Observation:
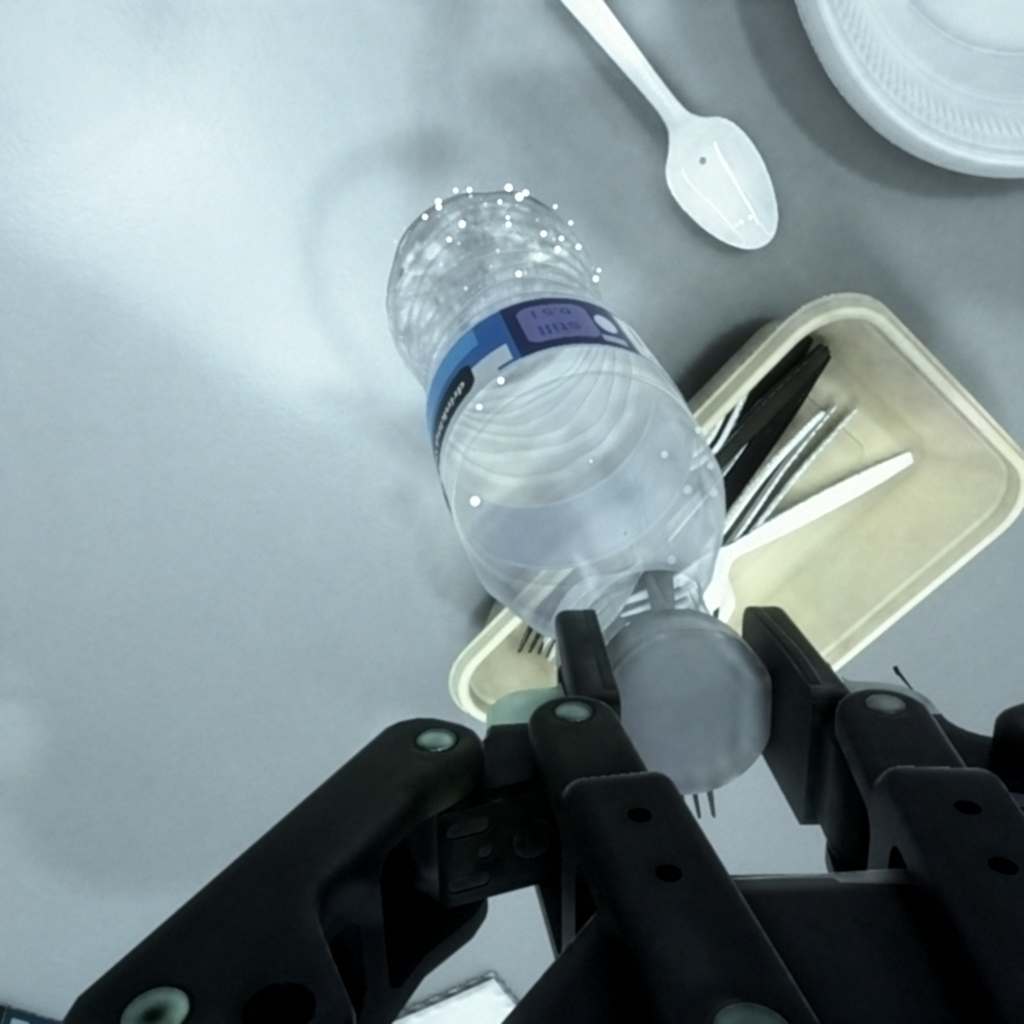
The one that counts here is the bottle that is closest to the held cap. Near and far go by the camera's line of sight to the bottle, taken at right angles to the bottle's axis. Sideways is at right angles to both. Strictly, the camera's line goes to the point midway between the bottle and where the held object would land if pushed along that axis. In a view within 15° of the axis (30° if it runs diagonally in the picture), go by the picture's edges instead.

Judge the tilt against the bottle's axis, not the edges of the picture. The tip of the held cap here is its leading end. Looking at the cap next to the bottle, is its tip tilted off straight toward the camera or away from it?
Its tip is tilted off away from the camera.

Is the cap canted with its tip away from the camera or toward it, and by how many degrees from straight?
Tip away from the camera, 26.5°

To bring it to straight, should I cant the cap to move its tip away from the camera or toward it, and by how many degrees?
Tip toward the camera, 26.5°
